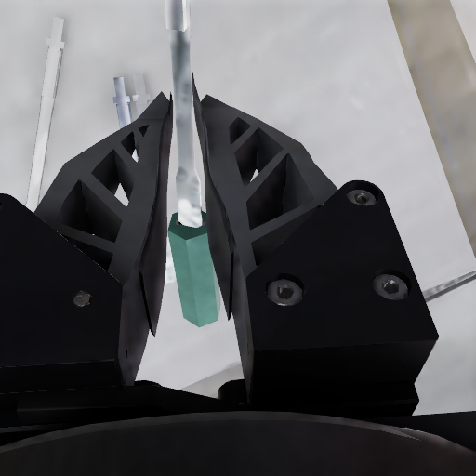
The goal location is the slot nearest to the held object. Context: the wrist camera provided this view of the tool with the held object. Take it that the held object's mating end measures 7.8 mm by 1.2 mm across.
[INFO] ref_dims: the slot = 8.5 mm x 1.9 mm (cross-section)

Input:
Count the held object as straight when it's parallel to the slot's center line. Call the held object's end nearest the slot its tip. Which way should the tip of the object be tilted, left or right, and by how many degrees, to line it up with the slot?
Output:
Right, 3 degrees
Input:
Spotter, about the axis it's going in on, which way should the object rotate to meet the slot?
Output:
Counterclockwise
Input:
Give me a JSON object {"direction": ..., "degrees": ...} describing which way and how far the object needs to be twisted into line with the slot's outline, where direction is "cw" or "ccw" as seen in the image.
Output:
{"direction": "ccw", "degrees": 10}
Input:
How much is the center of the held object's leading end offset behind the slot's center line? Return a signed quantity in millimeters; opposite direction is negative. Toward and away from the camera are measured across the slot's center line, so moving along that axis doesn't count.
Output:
-4.4
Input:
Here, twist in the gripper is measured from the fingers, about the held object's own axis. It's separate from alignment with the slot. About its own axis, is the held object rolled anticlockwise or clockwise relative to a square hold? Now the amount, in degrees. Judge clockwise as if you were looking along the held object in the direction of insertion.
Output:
clockwise, 21°
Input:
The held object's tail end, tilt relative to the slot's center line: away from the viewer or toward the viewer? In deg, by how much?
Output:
away, 1°
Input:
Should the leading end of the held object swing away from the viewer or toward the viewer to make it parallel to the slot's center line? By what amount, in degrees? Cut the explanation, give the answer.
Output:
away, 1°
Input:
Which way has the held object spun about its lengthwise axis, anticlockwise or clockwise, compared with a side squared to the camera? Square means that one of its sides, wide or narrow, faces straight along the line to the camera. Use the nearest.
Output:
clockwise
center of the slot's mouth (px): [190, 223]
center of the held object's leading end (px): [190, 225]
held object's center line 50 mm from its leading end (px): [182, 88]
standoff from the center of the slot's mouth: 3.1 mm
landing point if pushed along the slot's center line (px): [191, 232]
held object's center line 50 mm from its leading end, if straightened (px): [171, 90]
